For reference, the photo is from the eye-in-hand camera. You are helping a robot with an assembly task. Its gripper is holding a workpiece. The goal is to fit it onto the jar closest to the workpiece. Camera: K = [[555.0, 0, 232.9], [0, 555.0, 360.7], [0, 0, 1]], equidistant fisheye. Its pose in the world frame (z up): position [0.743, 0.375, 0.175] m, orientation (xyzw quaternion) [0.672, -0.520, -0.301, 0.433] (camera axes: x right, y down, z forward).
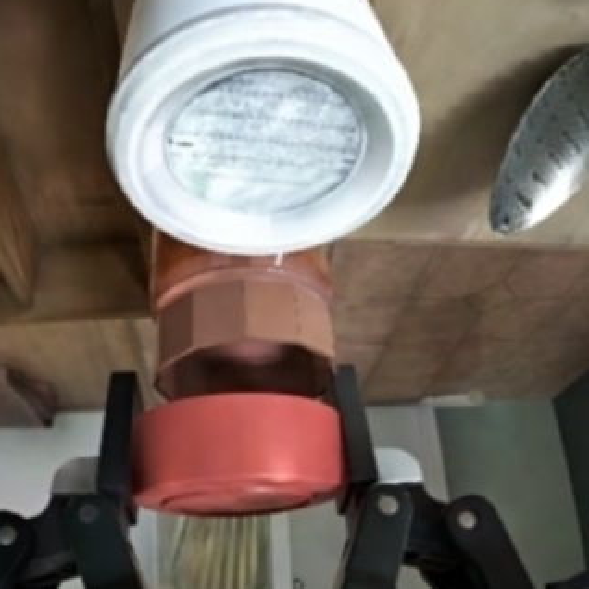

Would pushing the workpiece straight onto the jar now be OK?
Not yet. Tilt the workpiece's rear end 2° toward the viewer, pivoting on its leading end. Move the workpiece 3.7 mm to the right and 4.6 mm toward the viewer. Then slide it straight on.

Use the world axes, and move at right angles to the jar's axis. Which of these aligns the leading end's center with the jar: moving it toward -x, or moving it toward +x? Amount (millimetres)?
+x, 5.5 mm

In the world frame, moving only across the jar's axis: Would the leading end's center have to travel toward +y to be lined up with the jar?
No

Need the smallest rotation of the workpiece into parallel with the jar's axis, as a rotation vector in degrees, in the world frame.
[-1, 2, 0]

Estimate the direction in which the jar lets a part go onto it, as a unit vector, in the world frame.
[0.00, 0.00, -1.00]

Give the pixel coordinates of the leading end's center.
[234, 429]

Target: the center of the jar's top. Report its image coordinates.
[246, 382]

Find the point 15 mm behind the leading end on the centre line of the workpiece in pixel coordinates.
[237, 484]

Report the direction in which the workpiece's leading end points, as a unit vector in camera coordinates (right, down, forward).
[-0.04, -0.91, 0.41]

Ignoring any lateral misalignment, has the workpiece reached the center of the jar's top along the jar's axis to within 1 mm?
No

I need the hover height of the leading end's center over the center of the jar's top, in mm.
11.4 mm

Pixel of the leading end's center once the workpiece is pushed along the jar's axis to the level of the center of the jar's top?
[232, 390]

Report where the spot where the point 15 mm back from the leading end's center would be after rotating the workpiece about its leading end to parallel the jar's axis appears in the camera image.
[237, 484]
